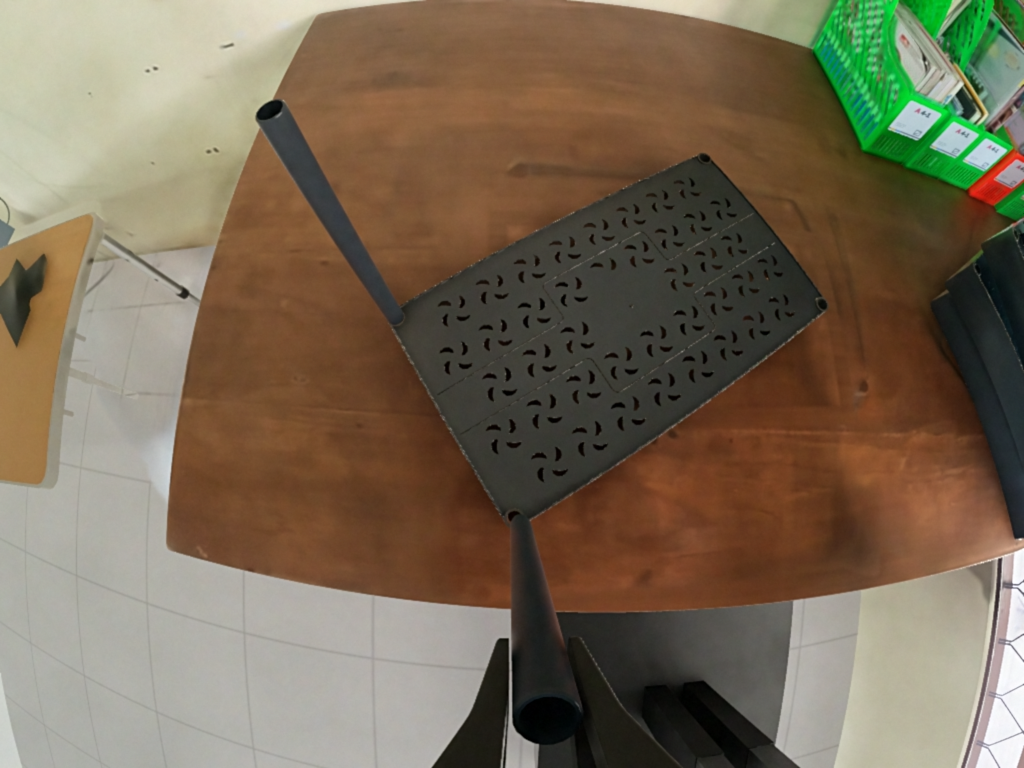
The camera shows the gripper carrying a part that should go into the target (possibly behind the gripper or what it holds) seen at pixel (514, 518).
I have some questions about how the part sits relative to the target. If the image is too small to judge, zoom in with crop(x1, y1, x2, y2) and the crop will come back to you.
crop(460, 470, 560, 570)
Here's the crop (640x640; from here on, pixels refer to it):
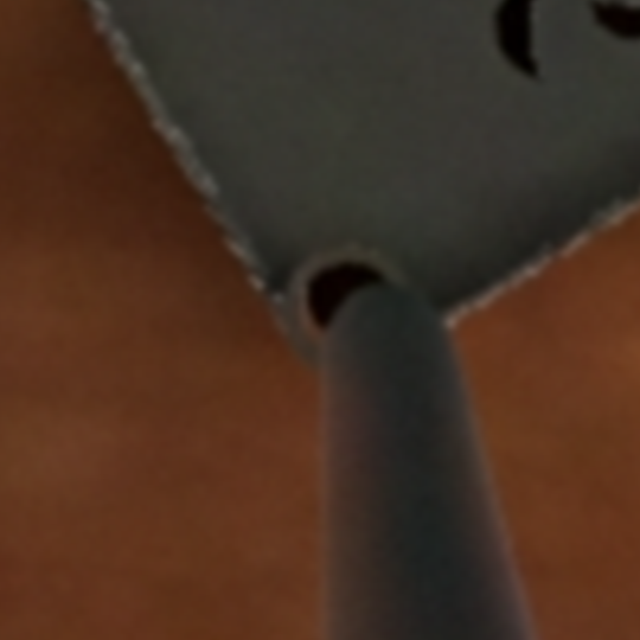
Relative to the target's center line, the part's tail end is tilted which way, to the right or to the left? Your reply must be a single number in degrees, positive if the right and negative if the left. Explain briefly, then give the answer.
Leading end at (384, 333)
50 mm back along its center line: (395, 411)
If it were straight, that would be at (386, 354)
The difference has a component of 8.9 px to the right
At about 9.52 px/mm, that's 8.9 / 9.52 = 0.9 mm
Its tail end leans asin(0.9 / 50) = 1° that way, so its leading end points to the left
Answer: 1
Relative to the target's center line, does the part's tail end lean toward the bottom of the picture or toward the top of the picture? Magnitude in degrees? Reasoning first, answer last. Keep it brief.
Leading end at (384, 333)
50 mm back along its center line: (395, 411)
If it were straight, that would be at (386, 354)
The difference has a component of 57.8 px toward the bottom of the picture
At about 9.36 px/mm, that's 57.8 / 9.36 = 6.2 mm
Its tail end leans asin(6.2 / 50) = 7° that way, so its leading end points toward the top of the picture
Answer: Down, 7°
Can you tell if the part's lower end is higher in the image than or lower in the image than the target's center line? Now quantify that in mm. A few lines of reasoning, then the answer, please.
Leading end at (384, 333), target at (347, 311)
Gap along the axis ≈ 14.6 mm
Pushed straight in, it lands at (383, 328)
Its miss has a component of 17.1 px toward the bottom of the picture
Scale that way ≈ 7.83 px/mm
Offset = 17.1 / 7.83 = 2.2 mm
Answer: Lower, 2.2 mm
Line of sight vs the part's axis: 10°
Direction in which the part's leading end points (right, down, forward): [-0.01, 0.12, 0.99]
